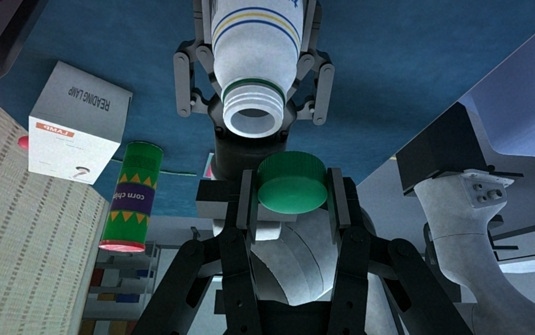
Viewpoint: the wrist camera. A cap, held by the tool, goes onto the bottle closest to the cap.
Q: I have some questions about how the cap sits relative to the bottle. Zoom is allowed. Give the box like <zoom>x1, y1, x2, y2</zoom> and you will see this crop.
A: <zoom>210, 60, 400, 250</zoom>
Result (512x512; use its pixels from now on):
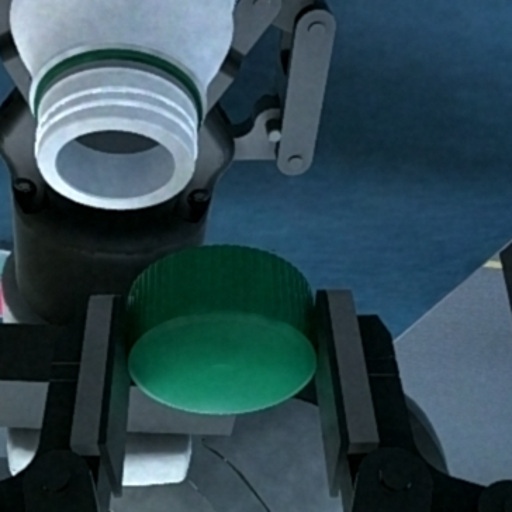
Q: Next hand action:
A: Tilt the cap's rear end 13 deg further from the camera, pivoting on its leading end. Move the cap 23.3 mm to the left and 20.5 mm nearer to the camera. Then guide it straight on.
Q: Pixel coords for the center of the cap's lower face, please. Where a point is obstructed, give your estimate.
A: x=219, y=306
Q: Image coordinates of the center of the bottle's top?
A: x=115, y=168
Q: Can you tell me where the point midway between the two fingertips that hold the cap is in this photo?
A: x=220, y=336
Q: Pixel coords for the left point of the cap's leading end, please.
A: x=127, y=304
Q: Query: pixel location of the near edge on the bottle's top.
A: x=110, y=116
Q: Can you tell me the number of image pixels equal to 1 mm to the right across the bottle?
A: 4.6
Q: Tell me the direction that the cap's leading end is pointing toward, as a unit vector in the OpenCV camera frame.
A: [0.03, -0.78, 0.63]
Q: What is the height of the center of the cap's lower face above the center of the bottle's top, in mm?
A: 23.3 mm
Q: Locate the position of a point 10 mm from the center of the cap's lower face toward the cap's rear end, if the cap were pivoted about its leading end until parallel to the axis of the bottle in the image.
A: x=220, y=347
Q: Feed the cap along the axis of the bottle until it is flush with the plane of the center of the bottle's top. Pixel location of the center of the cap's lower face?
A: x=217, y=218
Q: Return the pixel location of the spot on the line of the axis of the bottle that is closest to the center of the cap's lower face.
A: x=111, y=263
